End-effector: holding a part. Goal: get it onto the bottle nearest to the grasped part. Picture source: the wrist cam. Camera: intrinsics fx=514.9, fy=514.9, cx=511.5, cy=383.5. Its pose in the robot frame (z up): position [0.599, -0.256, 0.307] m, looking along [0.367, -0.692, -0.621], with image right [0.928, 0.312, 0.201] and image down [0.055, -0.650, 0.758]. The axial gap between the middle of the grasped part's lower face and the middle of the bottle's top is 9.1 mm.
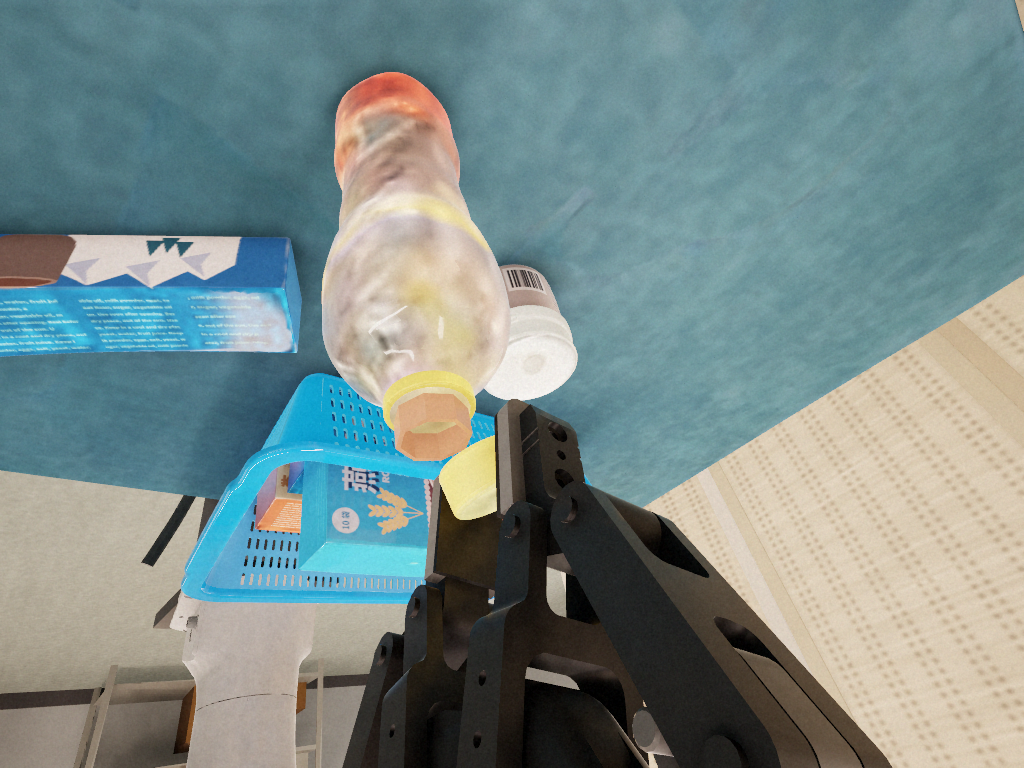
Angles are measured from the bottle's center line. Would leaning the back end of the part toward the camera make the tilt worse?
No
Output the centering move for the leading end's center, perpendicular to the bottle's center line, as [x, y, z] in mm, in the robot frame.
[-12.7, -5.0, 0.0]
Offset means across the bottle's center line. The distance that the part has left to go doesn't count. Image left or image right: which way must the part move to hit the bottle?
Image left
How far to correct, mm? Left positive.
13.6 mm
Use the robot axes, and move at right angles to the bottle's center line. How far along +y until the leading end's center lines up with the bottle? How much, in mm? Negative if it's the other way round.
-5.0
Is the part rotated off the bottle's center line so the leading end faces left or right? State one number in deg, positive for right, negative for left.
-15
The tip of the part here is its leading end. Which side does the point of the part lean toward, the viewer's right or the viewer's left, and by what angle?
The viewer's left, 15°
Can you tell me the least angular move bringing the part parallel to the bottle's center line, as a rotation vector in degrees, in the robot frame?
[-6, -18, 0]
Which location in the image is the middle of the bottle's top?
x=434, y=440
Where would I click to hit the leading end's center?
x=482, y=456
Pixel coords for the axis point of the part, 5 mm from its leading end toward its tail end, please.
x=489, y=470
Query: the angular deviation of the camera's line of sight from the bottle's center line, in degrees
56°
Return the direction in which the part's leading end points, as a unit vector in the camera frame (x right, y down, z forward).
[-0.45, -0.80, 0.41]
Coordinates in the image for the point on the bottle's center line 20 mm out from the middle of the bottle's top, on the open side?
x=441, y=498
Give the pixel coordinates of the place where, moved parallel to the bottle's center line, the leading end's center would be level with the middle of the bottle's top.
x=477, y=432
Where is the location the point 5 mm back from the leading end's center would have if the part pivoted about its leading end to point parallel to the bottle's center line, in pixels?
x=485, y=470
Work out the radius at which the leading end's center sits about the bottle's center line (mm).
13.6 mm
